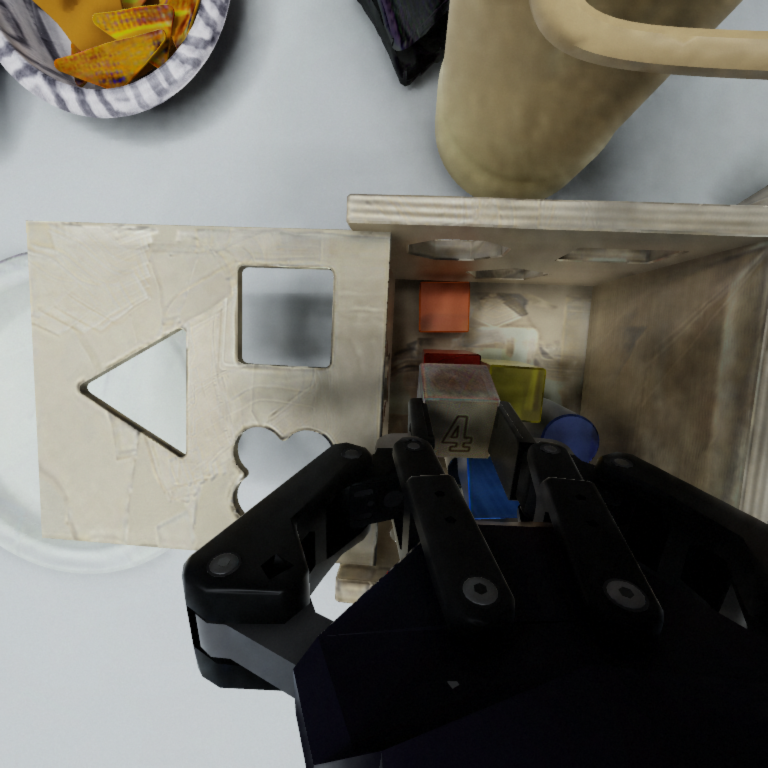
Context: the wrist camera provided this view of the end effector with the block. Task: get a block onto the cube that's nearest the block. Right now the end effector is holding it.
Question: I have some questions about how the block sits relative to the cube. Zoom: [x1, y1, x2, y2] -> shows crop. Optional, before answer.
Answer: [390, 330, 510, 450]
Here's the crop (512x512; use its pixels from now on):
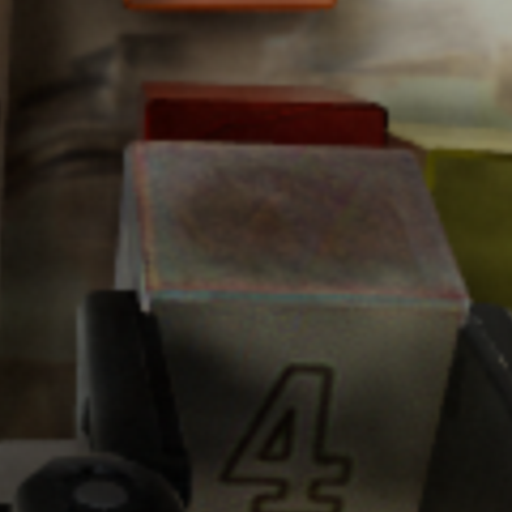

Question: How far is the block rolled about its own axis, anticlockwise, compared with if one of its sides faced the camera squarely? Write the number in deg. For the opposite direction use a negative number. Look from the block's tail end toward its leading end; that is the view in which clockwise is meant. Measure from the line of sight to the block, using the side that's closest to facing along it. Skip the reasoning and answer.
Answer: -16

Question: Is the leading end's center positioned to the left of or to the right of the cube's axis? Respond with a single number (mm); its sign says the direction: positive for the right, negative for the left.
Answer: -3

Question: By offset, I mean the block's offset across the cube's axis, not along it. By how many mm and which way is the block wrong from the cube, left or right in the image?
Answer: 3 mm left

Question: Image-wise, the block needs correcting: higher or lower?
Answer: Higher

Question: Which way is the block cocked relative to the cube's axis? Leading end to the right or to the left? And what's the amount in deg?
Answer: 3 degrees left

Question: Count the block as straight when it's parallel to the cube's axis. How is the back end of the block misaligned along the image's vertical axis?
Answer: Tilted down
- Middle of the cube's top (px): [261, 221]
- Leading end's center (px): [255, 262]
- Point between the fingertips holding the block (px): [282, 385]
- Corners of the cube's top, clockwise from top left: [144, 97], [390, 103], [378, 344], [136, 336]
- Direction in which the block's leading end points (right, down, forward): [0.01, -0.54, 0.84]
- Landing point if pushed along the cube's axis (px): [238, 232]
